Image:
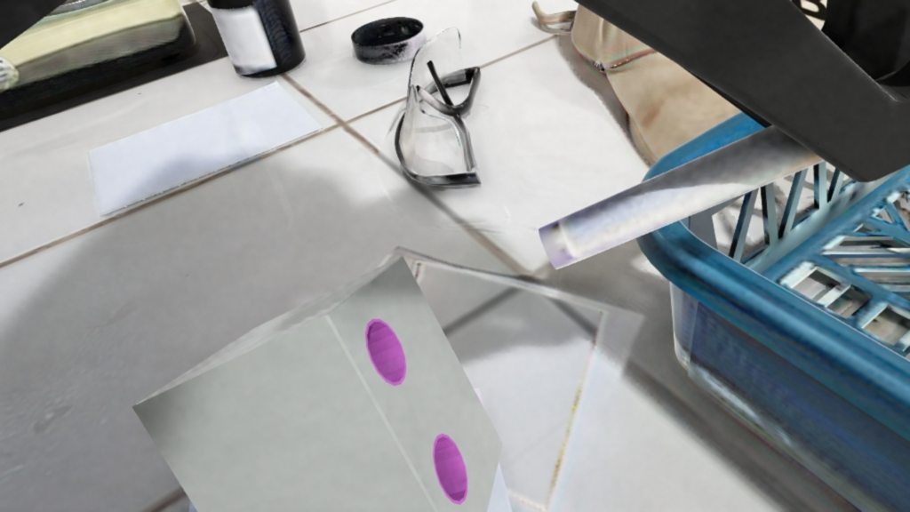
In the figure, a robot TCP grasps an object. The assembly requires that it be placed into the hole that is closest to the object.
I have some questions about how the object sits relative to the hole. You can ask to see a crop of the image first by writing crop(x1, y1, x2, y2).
crop(230, 32, 710, 512)
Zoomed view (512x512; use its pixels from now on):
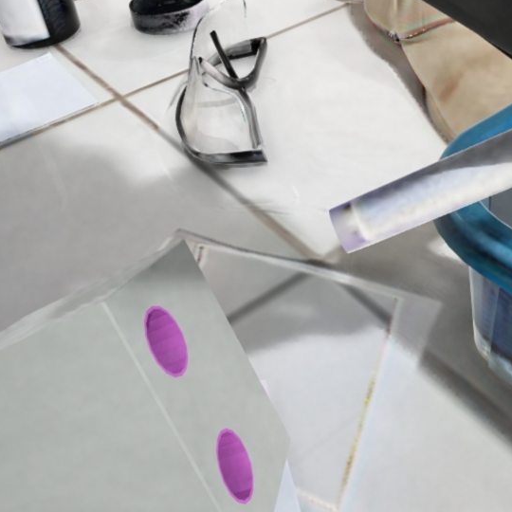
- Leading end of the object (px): (339, 231)
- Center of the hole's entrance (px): (166, 340)
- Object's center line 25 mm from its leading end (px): (492, 166)
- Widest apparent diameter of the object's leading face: 48 px
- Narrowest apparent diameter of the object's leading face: 7 px
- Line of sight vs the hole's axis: 62°
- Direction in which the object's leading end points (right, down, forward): [-0.87, 0.39, 0.31]
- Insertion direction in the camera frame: [-0.86, 0.41, 0.30]

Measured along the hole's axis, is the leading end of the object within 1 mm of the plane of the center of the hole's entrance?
No
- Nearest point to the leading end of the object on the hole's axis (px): (352, 260)
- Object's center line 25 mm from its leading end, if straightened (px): (491, 162)
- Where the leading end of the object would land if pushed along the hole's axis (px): (155, 314)

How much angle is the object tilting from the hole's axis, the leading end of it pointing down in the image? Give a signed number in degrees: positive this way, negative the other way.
-1

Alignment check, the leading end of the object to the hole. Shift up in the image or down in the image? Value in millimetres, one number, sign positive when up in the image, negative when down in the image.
-5

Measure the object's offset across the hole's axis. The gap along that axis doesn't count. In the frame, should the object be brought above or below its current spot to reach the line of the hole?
Below
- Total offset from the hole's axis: 5 mm
